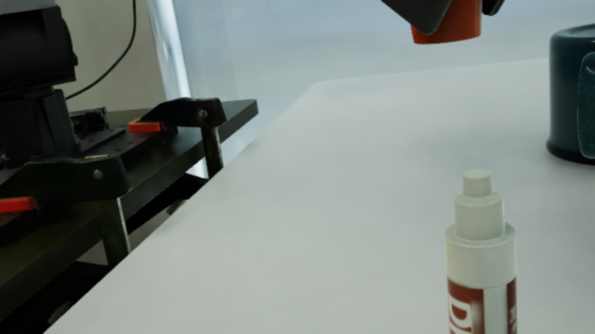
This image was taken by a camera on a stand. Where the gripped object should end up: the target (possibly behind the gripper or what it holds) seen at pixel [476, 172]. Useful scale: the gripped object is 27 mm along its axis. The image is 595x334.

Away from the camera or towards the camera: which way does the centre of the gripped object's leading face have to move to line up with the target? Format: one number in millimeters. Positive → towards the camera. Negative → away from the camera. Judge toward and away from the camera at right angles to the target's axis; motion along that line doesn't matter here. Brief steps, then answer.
Lower end at (447,39), target at (476,172)
Gap along the axis ≈ 32.5 mm
Pushed straight on, it lands at (456,173)
Its miss has a component of 1.0 px away from the camera
Scale that way ≈ 1.33 px/mm
Offset = 1.0 / 1.33 = 0.8 mm
Final answer: 0.8
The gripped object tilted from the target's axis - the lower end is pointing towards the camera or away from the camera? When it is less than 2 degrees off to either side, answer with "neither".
neither
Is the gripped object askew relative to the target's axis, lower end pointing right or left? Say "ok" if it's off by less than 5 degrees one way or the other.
ok
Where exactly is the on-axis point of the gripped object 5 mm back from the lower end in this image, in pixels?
(445,17)
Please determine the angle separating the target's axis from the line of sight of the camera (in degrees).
71 degrees
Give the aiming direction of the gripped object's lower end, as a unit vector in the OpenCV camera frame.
[0.14, 0.95, 0.27]
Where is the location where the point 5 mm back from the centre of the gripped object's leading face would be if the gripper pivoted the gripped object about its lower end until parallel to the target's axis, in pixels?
(445,17)
